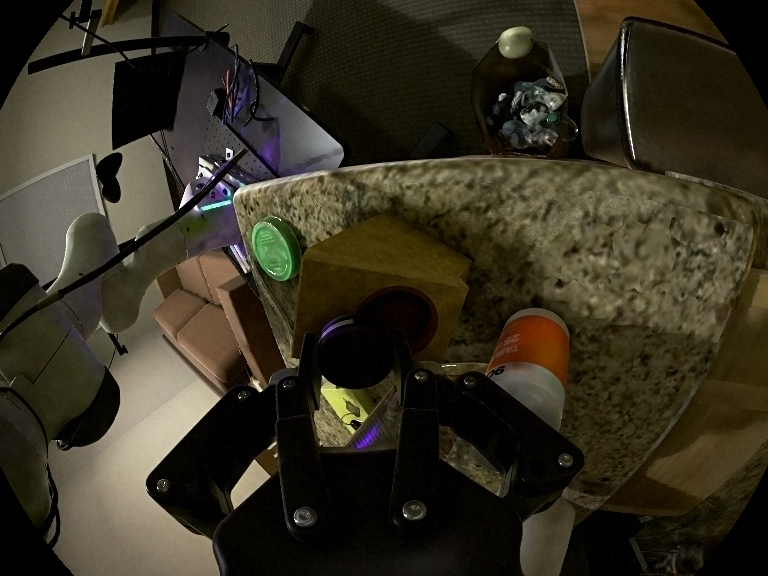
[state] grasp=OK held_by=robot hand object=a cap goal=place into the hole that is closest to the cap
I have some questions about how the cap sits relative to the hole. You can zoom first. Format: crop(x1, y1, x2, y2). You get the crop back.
crop(190, 180, 470, 460)
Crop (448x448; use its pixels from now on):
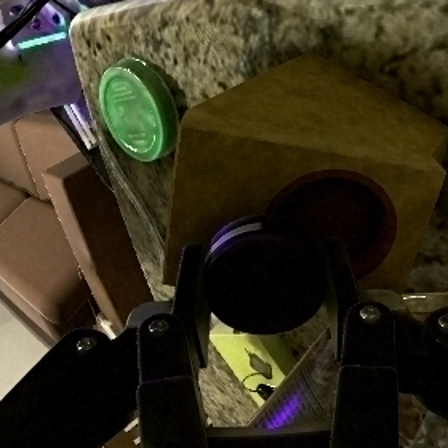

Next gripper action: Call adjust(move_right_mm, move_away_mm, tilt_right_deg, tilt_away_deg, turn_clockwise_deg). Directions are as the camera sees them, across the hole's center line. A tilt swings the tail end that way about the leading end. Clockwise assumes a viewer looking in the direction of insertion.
adjust(24.1, -4.5, 0, 0, 0)

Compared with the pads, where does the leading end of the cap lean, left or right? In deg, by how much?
0°
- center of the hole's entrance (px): (330,233)
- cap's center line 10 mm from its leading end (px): (264,282)
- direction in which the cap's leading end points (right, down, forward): [-0.11, -0.39, 0.91]
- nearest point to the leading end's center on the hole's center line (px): (332,242)
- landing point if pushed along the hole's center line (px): (263,254)
